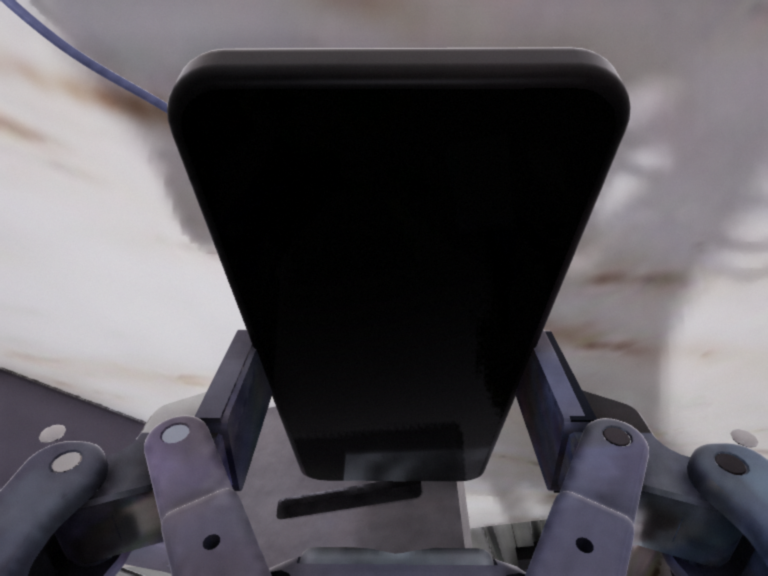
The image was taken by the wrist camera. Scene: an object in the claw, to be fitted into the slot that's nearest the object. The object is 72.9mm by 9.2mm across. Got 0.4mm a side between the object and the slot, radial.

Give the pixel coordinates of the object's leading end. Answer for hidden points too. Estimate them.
[392, 471]
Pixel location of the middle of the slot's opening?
[346, 498]
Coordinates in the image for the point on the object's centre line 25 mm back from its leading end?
[392, 447]
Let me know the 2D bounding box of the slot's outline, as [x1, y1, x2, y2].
[275, 474, 422, 520]
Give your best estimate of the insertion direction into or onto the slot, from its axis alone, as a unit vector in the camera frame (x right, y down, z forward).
[0.35, 0.62, 0.70]
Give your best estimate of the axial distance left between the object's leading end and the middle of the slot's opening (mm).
25.4
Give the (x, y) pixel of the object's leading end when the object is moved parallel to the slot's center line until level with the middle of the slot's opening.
[411, 491]
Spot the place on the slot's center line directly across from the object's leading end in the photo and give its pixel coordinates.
[322, 478]
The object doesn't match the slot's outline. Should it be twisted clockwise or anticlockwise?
anticlockwise
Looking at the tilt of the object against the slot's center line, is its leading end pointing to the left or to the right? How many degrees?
20° left
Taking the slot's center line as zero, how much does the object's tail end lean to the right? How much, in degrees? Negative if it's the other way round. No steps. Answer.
20
